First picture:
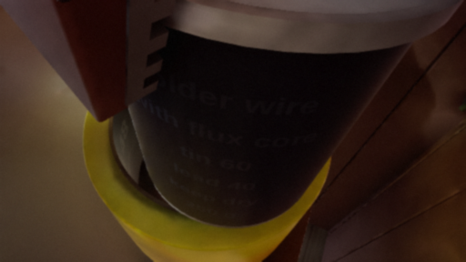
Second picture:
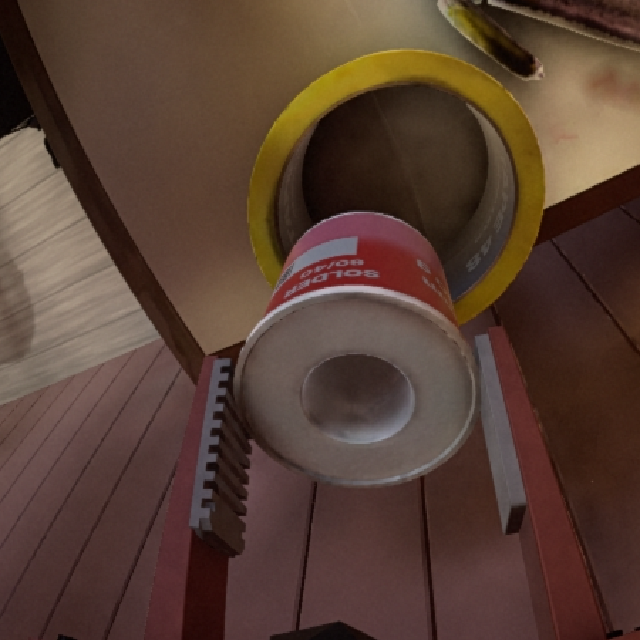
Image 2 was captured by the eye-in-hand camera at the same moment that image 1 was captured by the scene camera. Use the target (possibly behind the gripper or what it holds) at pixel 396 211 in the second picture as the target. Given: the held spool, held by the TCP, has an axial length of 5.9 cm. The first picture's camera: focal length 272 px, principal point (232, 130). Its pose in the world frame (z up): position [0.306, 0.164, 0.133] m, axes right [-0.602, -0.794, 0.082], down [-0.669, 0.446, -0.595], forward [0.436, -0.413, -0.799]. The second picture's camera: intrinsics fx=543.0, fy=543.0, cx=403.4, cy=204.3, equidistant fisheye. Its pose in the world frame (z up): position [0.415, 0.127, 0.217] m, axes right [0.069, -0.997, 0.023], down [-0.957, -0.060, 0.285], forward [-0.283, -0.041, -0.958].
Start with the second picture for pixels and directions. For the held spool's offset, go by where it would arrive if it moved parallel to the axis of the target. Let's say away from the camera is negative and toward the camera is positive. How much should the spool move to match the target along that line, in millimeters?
+22.6 mm
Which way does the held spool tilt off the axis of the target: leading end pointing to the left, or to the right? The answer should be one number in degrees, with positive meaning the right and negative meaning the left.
-1
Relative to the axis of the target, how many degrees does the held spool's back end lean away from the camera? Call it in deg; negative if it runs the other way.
0
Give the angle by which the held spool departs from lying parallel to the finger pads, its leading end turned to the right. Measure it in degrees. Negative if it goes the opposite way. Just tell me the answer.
0
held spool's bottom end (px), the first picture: (231, 145)
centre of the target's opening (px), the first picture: (213, 111)
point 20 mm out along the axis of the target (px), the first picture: (214, 73)
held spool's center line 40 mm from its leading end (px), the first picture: (249, 31)
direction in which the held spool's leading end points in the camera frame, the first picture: [-0.10, 0.60, 0.79]
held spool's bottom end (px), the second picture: (363, 289)
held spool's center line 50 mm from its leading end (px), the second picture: (358, 381)
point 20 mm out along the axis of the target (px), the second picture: (397, 231)
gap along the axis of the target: 11.9 mm
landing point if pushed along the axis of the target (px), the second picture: (365, 274)
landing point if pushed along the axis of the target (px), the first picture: (228, 164)
